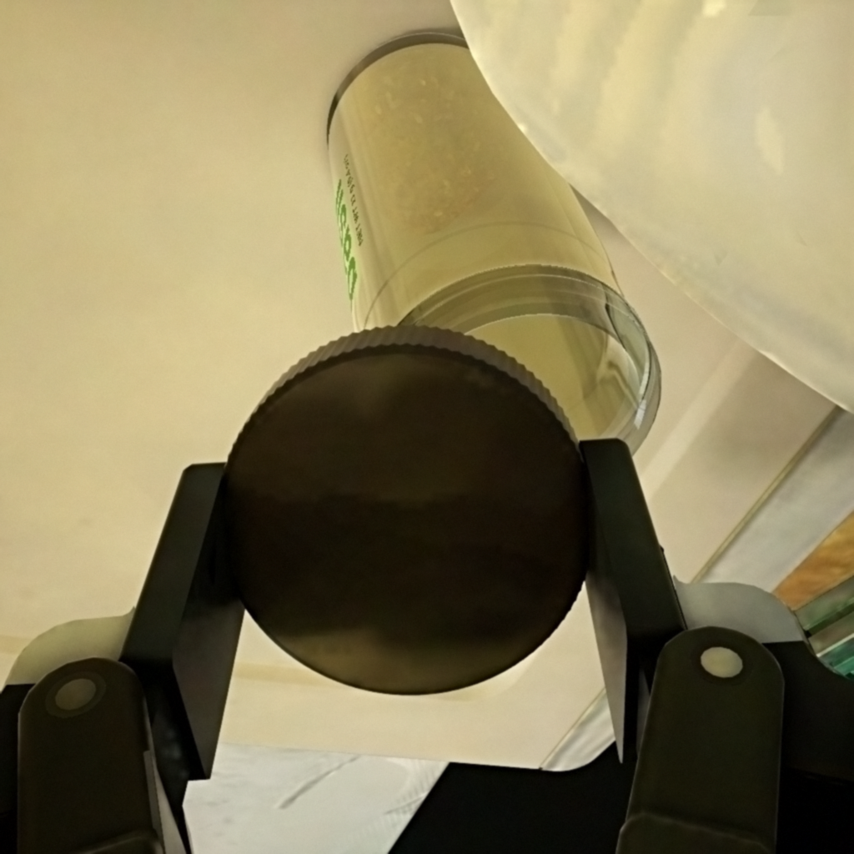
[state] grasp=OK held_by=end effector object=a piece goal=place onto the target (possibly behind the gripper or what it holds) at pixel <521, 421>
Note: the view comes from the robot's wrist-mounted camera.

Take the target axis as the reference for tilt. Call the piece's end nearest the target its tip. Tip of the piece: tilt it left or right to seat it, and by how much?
Left by 5°

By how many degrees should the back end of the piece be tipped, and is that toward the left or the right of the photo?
5°, toward the right.

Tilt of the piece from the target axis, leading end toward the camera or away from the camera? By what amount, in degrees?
Away, 26°

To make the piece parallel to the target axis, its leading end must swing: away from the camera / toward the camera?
Toward

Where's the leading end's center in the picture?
(409, 497)

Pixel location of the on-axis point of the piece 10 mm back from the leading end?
(405, 523)

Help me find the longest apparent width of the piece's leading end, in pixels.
352 px

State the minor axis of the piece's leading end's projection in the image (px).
328 px

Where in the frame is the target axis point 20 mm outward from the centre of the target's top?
(552, 513)

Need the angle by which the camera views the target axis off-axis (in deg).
43°

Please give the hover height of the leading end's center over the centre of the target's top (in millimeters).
11.5 mm

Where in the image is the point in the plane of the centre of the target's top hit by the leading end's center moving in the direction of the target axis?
(400, 444)

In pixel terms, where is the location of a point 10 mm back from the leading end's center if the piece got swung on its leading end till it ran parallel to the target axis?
(419, 548)

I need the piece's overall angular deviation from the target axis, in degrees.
27°
